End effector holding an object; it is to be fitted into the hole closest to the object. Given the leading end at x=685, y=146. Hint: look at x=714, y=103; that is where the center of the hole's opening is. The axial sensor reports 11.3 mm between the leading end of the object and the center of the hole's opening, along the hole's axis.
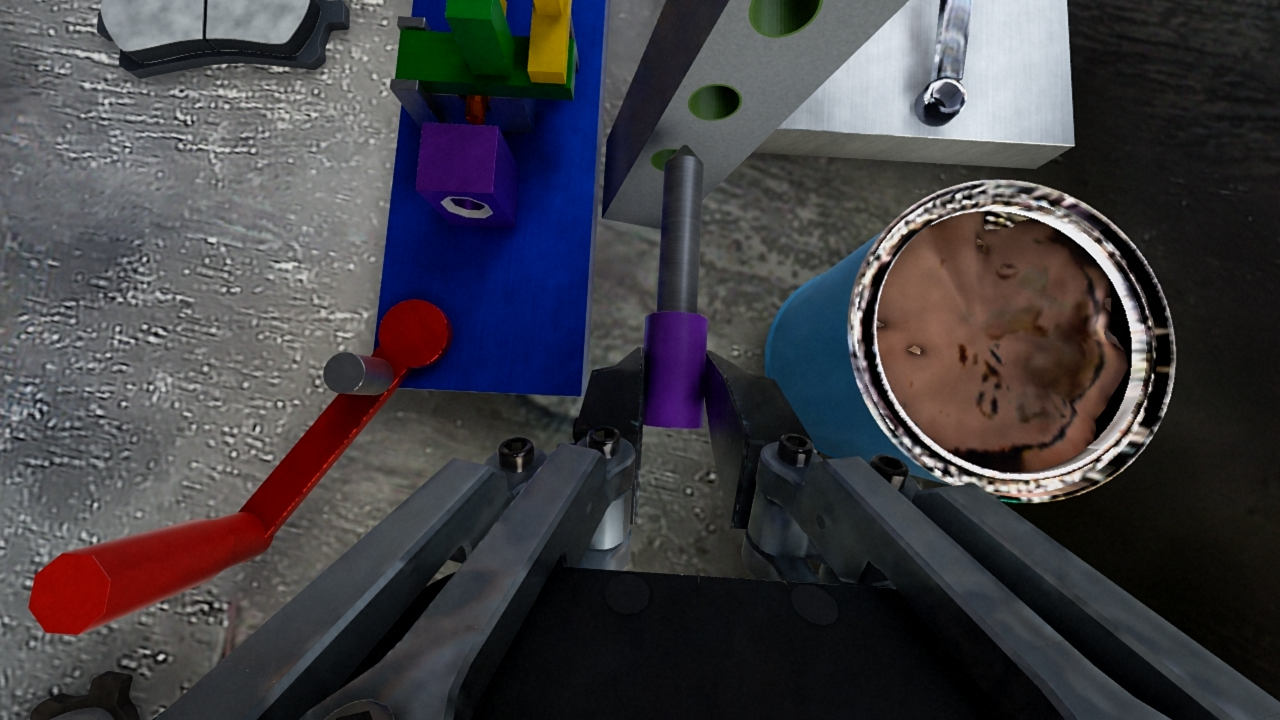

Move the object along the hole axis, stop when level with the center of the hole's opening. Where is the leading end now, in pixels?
x=686, y=112

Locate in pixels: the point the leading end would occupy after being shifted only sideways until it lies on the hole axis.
x=713, y=138

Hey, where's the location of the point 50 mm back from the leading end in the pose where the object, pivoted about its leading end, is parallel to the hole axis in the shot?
x=678, y=306

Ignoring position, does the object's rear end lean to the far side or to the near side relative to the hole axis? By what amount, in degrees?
far side, 1°

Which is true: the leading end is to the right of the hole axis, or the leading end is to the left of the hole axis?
left

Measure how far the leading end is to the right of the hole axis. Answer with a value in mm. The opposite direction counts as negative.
-8.4

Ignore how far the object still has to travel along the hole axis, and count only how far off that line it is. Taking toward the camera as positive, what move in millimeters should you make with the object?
3.6 mm

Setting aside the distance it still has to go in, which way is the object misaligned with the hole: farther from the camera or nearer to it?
Farther

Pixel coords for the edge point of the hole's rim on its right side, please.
x=739, y=102
